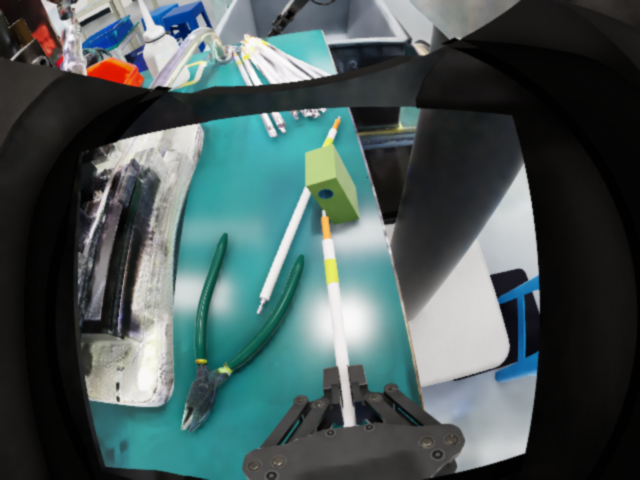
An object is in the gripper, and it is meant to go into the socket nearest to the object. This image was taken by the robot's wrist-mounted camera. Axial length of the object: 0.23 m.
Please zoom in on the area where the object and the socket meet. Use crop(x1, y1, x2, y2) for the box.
crop(270, 170, 370, 270)
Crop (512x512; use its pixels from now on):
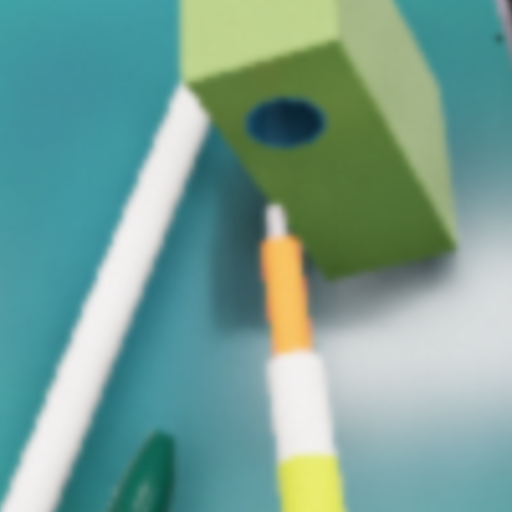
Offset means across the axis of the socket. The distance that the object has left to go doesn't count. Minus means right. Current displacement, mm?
2 mm
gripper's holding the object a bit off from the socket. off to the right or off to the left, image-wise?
to the left
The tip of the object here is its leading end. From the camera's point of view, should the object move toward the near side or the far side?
Toward the near side.
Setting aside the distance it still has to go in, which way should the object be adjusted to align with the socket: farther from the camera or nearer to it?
Nearer
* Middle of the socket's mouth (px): (285, 123)
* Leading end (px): (275, 209)
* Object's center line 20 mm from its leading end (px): (290, 330)
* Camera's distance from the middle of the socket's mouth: 22.7 cm
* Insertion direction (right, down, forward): [-0.03, -0.87, 0.49]
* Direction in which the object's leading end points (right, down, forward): [-0.10, -0.87, 0.48]
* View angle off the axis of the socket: 52°
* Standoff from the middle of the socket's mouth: 11 mm
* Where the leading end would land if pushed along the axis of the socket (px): (272, 145)
